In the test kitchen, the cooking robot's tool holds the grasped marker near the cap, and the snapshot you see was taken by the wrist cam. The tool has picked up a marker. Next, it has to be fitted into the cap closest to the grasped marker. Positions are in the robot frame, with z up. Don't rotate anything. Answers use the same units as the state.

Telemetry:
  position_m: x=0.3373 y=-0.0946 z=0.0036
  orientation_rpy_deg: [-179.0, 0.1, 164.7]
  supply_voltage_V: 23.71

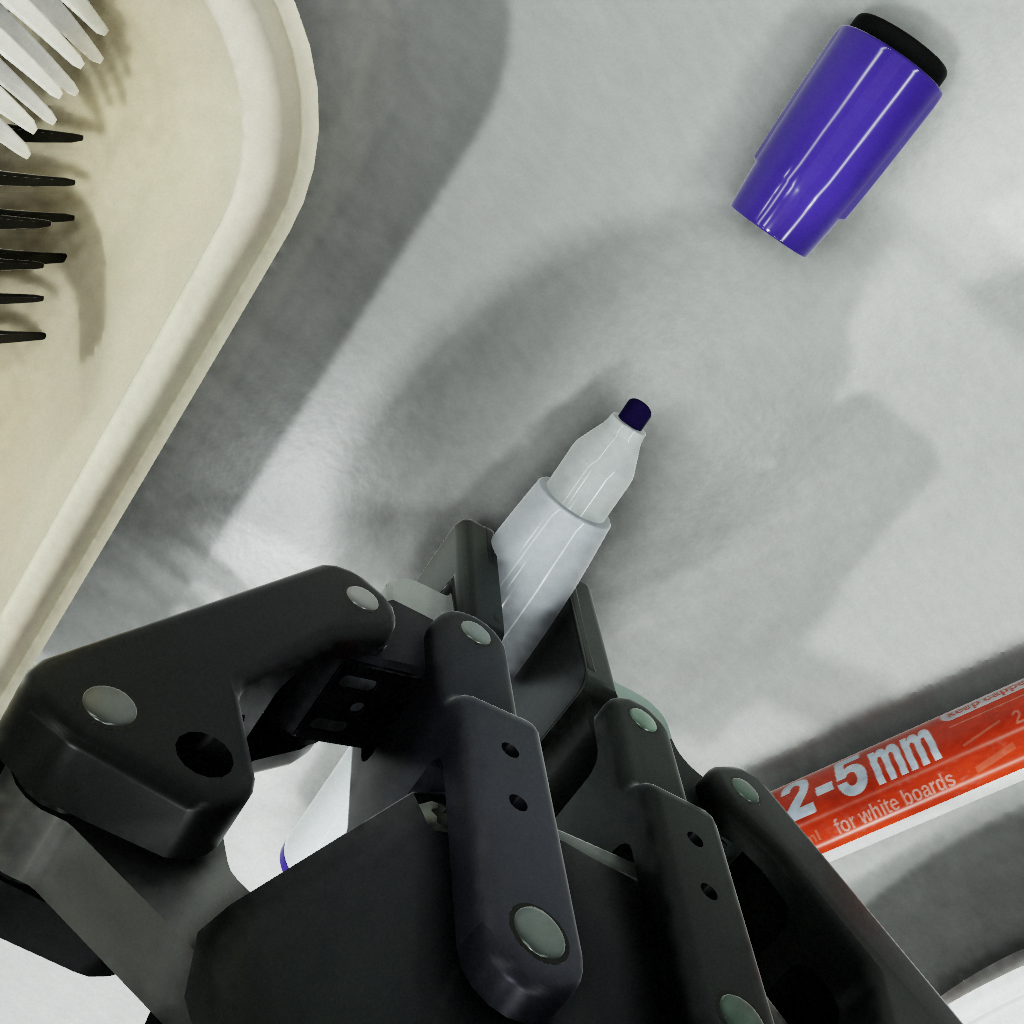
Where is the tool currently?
x=0.3373 y=-0.0946 z=0.0036

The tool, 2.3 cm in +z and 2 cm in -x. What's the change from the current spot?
x=-0.0200 y=0.0000 z=0.0230
